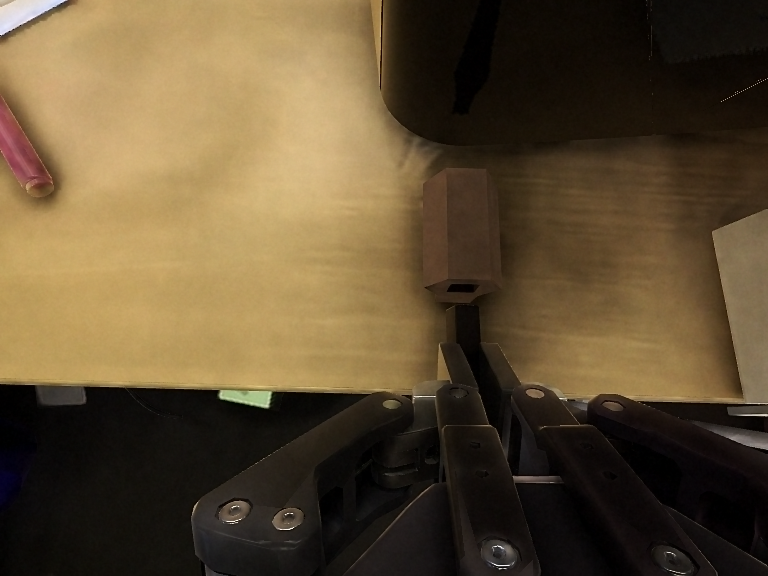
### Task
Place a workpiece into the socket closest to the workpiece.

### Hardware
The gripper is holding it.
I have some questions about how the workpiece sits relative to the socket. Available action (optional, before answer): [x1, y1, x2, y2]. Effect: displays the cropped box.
[420, 260, 520, 360]
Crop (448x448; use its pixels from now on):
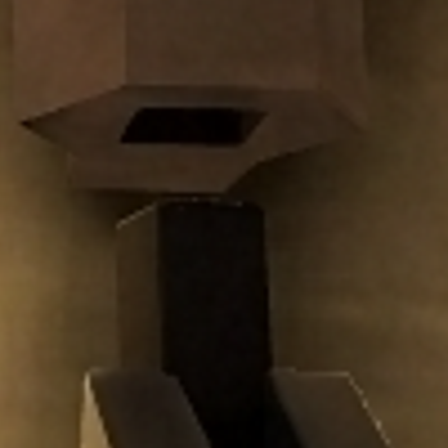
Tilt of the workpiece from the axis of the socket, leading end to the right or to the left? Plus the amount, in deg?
1.1° left
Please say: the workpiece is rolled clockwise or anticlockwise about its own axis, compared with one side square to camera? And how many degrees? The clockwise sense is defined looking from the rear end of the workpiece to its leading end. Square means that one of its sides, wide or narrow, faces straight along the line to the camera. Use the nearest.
23.3° clockwise
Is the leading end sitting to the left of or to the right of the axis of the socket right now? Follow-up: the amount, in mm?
0.5 mm left
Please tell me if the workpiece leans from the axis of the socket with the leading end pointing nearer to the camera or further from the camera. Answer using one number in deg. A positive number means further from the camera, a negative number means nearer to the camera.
-0.5
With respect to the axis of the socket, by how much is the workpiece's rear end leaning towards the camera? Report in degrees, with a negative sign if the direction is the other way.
-0.5
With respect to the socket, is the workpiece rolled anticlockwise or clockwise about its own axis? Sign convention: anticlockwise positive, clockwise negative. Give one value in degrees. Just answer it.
-12.6
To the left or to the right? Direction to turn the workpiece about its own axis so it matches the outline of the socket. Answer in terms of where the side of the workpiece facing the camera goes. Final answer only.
Left
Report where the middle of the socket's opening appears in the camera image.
[191, 127]
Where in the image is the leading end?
[187, 211]
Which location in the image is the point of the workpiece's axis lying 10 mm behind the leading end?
[192, 329]
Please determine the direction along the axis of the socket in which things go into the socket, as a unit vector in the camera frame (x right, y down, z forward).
[0.02, -0.97, 0.25]
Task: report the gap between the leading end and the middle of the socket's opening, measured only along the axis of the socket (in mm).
7.3
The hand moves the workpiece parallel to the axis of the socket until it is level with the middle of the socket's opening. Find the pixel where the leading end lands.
[185, 127]
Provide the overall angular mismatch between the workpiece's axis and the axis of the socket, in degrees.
1.3
